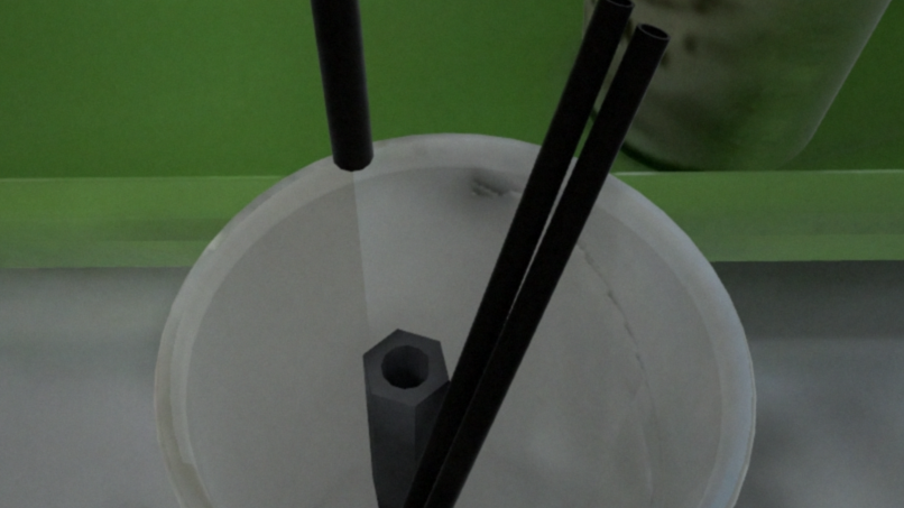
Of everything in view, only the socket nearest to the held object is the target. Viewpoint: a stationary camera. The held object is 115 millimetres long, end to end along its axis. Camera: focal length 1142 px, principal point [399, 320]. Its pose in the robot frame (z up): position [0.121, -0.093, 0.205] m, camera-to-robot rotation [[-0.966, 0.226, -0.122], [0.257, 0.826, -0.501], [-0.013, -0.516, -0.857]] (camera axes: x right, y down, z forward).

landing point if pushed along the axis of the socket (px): [372, 415]

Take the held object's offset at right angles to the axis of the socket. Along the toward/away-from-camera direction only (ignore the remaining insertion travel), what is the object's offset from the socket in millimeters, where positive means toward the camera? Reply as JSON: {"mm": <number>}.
{"mm": 7.8}

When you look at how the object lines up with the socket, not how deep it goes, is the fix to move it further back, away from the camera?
Yes

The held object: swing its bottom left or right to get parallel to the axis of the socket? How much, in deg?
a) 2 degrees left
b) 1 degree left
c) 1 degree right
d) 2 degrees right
a

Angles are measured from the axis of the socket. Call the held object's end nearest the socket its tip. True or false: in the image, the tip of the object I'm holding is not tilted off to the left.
True
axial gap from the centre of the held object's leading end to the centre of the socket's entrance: 59.9 mm
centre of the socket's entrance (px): [405, 366]

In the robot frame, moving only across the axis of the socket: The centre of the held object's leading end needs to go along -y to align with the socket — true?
yes
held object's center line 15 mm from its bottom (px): [340, 51]
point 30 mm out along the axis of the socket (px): [404, 254]
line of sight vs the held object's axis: 39 degrees

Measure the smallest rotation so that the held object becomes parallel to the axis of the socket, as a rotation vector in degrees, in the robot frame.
[0, -2, 0]
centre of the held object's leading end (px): [352, 155]

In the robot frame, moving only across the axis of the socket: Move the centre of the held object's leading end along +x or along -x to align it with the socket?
-x
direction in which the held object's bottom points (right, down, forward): [0.04, 0.51, 0.86]

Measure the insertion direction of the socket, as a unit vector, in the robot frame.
[0.00, 0.00, -1.00]

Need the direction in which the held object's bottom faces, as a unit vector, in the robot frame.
[-0.03, 0.00, -1.00]
